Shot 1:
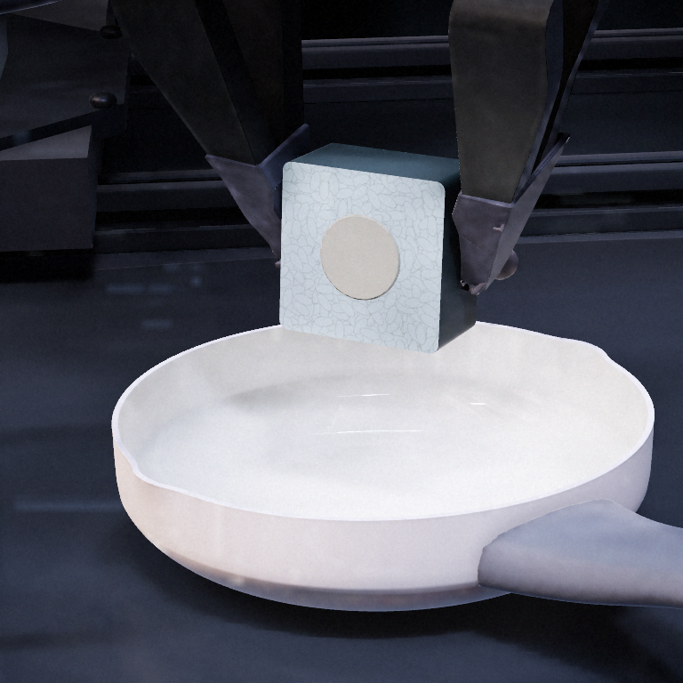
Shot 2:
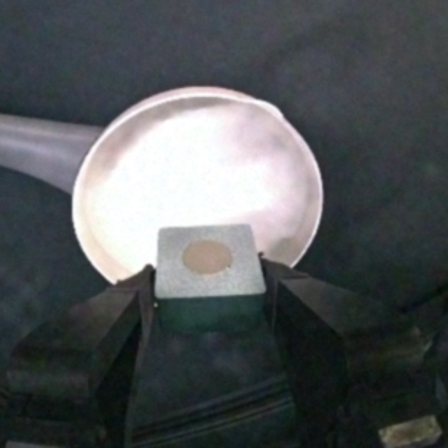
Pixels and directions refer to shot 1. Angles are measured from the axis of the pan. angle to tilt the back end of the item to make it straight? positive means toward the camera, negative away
+3°

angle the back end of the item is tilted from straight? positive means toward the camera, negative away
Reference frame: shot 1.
-3°

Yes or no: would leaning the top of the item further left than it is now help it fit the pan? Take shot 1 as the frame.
yes

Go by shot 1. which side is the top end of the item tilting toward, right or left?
right
